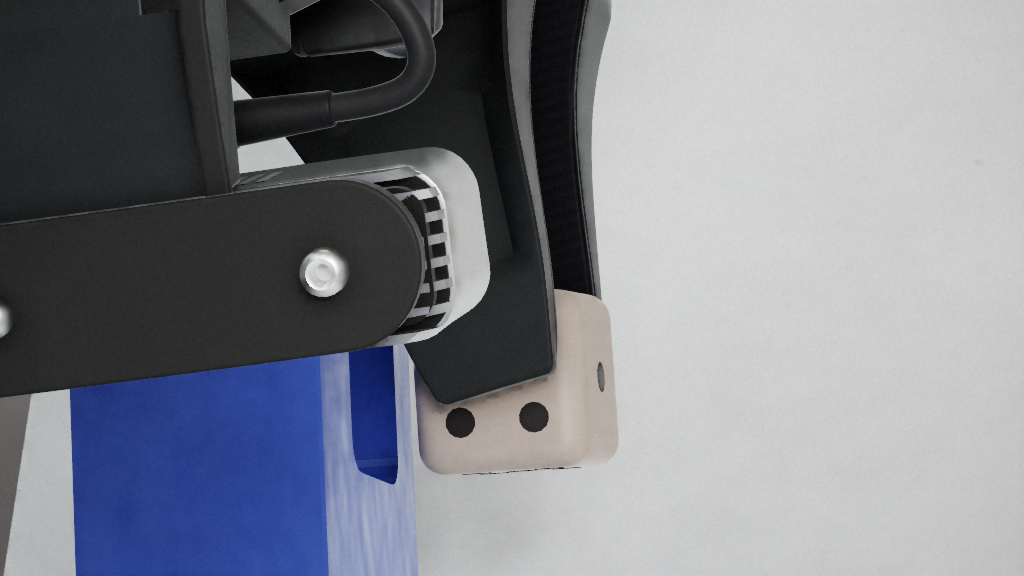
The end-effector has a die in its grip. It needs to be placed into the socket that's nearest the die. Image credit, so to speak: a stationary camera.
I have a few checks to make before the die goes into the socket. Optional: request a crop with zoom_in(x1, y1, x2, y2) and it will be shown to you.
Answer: zoom_in(240, 70, 730, 560)
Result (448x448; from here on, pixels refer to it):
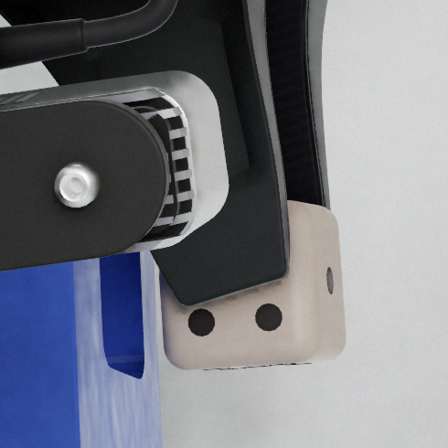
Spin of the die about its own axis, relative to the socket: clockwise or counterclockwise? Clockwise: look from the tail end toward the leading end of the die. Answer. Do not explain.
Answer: counterclockwise
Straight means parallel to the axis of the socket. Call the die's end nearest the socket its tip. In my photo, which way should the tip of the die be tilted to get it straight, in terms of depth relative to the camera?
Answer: Toward the camera
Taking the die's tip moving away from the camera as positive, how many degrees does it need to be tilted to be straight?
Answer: -3°
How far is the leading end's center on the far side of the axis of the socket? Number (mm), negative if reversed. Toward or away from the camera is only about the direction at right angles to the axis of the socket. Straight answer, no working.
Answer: 0.9
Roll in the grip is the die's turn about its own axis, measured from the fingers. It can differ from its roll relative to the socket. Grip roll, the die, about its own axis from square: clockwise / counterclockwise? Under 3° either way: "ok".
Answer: ok
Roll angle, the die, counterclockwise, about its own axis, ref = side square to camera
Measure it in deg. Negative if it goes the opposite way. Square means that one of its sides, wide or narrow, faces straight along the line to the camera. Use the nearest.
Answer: -2
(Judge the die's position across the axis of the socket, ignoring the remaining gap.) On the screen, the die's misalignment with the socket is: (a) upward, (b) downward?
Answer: (b) downward
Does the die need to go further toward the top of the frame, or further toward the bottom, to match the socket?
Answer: Further toward the top
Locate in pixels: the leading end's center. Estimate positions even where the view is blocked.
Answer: (175, 292)
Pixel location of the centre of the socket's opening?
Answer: (121, 280)
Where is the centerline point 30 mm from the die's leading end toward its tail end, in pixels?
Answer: (329, 280)
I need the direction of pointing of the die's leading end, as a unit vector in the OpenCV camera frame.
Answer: [-0.97, 0.08, 0.24]
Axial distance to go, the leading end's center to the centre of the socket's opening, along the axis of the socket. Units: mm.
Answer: 10.0 mm
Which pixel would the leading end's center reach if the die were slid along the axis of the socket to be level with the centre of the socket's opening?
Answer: (123, 296)
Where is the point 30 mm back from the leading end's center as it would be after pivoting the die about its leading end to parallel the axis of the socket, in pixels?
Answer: (331, 281)
